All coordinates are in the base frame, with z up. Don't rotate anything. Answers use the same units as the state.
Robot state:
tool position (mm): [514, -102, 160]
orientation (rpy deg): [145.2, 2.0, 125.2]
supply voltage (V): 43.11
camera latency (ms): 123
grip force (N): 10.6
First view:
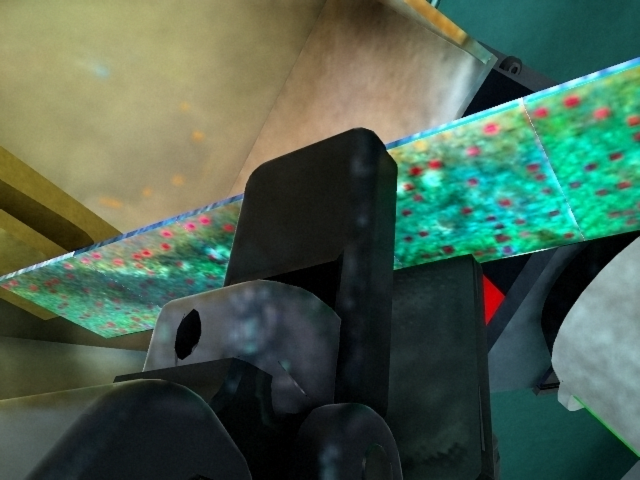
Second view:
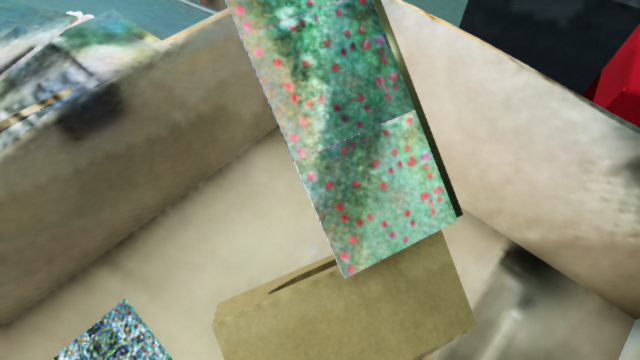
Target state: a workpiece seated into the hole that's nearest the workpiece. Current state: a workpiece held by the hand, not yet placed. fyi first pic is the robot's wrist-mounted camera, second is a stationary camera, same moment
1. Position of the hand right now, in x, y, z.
[514, -102, 160]
